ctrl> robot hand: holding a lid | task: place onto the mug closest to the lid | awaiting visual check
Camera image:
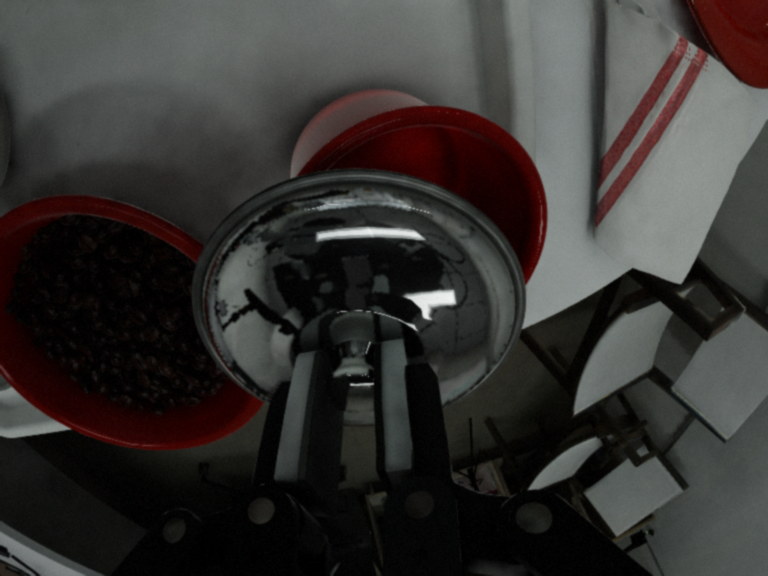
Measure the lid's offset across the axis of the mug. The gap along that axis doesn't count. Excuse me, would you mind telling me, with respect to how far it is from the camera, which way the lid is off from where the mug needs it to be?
Too far from the camera
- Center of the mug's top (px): [423, 258]
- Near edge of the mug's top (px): [381, 120]
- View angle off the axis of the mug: 37°
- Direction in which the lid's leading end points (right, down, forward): [-0.03, -0.61, 0.79]
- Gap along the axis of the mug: 17 mm
